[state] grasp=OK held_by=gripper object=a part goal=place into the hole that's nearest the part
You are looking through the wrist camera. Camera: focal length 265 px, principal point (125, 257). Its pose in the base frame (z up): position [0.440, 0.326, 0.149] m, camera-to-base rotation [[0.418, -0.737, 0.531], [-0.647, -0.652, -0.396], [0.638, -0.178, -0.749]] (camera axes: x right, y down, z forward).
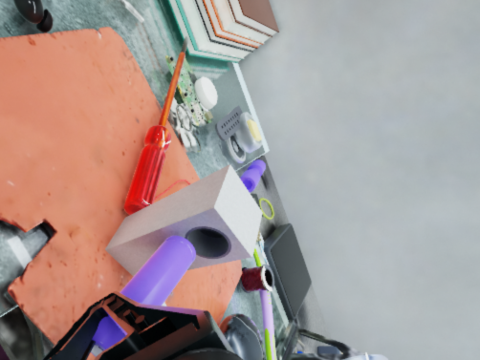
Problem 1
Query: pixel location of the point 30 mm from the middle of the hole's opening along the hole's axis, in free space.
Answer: (190, 291)

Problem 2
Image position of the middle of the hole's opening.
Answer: (207, 243)

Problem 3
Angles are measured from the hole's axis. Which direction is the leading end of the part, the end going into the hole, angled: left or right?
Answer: right

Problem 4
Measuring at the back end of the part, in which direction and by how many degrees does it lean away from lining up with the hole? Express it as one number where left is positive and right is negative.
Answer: +11°

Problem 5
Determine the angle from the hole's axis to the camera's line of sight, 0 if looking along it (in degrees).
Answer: 48 degrees

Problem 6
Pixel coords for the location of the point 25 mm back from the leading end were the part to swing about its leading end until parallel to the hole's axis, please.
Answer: (164, 286)

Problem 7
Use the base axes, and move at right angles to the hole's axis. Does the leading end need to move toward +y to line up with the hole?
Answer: No

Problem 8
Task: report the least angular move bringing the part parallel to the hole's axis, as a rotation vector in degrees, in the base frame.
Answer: [0, 4, 11]

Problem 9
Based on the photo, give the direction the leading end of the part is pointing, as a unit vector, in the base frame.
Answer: [0.98, -0.20, 0.06]

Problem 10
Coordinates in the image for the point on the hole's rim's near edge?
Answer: (213, 230)

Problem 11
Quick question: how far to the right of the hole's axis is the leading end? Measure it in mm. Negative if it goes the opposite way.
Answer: -11.4

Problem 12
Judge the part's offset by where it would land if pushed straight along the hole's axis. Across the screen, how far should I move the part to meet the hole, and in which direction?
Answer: 11.4 mm to the right

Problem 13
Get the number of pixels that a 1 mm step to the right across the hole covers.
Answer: 2.1

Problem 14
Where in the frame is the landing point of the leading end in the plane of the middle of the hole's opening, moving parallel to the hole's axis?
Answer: (183, 242)

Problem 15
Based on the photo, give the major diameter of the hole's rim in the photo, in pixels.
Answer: 42 px

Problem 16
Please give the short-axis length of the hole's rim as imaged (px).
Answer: 27 px

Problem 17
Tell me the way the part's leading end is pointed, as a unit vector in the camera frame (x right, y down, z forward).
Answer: [0.58, -0.60, 0.55]

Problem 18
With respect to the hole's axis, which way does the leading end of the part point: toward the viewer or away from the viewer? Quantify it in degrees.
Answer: Away, 5 degrees

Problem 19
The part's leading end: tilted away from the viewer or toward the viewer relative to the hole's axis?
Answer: Away

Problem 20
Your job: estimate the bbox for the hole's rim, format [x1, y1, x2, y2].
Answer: [187, 228, 228, 257]

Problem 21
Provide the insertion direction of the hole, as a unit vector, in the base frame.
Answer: [1.00, 0.00, 0.00]

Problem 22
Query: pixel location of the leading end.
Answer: (180, 248)

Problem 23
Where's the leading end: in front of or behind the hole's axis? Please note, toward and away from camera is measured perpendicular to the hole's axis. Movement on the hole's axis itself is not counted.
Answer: Behind

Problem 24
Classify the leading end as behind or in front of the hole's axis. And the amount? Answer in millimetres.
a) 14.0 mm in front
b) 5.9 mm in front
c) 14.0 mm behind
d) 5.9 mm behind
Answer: d

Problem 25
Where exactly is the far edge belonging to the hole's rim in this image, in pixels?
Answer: (201, 255)
